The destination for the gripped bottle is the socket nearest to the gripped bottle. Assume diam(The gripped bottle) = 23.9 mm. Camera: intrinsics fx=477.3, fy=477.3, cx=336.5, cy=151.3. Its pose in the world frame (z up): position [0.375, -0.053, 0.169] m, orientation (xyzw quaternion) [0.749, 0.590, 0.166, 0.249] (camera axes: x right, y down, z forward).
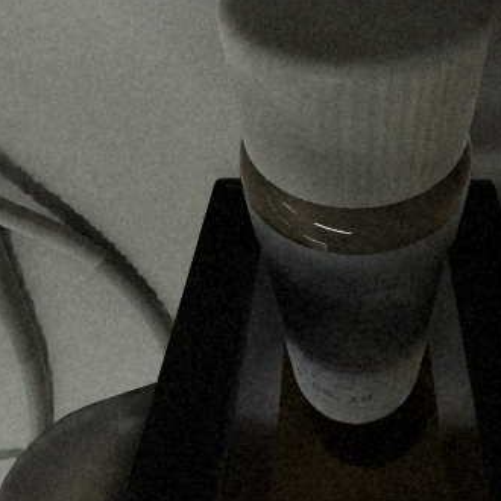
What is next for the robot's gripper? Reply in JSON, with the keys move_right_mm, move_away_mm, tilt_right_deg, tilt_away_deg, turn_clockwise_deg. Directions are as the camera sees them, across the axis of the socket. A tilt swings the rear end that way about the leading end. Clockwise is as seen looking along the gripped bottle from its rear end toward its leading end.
{"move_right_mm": -0.2, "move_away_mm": -1.0, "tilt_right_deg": -8, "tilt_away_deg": 16, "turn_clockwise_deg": 0}
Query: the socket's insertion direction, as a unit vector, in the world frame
[1.00, 0.00, 0.00]
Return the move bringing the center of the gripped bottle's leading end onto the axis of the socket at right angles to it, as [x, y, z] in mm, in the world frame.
[0.0, 0.2, 1.0]
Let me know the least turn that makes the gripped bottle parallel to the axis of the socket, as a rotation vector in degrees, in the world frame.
[0, -12, 13]
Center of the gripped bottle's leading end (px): (355, 359)
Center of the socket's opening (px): (369, 398)
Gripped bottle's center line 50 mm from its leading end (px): (354, 206)
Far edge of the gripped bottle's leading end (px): (336, 306)
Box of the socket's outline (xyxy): [310, 342, 432, 466]
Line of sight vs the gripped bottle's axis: 19°
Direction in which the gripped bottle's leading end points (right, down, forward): [0.03, 0.68, 0.73]
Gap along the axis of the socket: 12.5 mm
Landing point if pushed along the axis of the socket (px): (369, 393)
